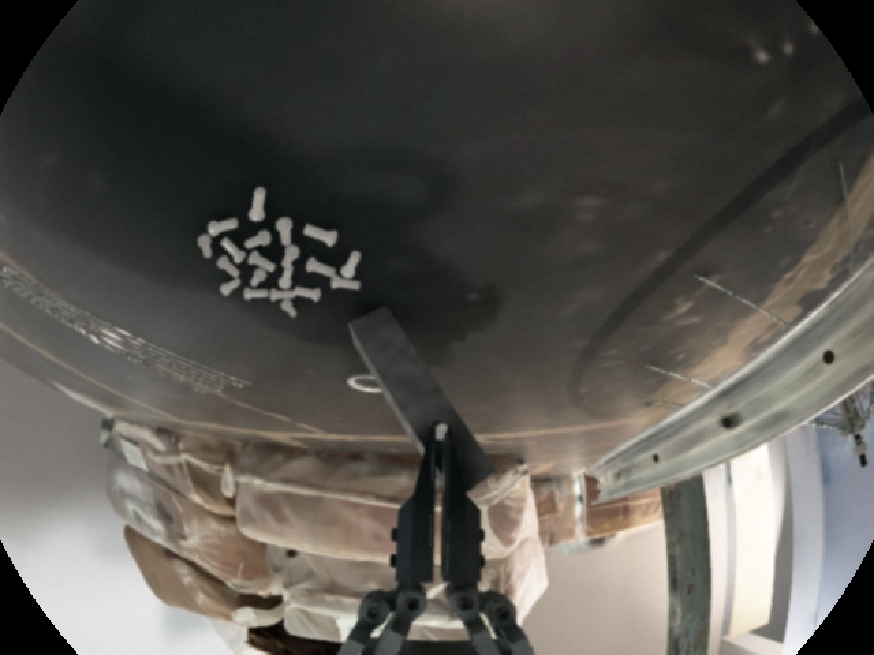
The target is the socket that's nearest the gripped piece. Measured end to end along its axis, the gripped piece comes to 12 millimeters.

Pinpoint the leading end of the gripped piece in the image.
(439, 433)
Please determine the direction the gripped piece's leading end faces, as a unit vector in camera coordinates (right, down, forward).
[-0.09, 0.46, 0.88]
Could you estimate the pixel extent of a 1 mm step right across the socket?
2.4
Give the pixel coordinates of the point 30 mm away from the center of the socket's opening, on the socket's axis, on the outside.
(446, 412)
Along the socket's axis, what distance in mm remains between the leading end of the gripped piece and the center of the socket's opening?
Unclear when looking along the axis: about 0 to 13 mm. A side view would help.
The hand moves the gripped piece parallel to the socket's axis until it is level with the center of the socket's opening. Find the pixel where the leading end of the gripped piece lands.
(438, 435)
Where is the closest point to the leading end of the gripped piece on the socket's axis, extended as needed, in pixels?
(438, 427)
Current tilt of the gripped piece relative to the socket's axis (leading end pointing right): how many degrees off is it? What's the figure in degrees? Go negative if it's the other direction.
1.1
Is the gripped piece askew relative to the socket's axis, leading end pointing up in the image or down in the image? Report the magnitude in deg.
0.5 degrees up
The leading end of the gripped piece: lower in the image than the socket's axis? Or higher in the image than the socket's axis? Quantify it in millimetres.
2.7 mm lower
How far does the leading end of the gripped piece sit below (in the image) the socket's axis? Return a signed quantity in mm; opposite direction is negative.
2.7
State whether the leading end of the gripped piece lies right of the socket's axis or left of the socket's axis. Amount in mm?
0.5 mm right
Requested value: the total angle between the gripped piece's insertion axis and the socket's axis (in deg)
1.2
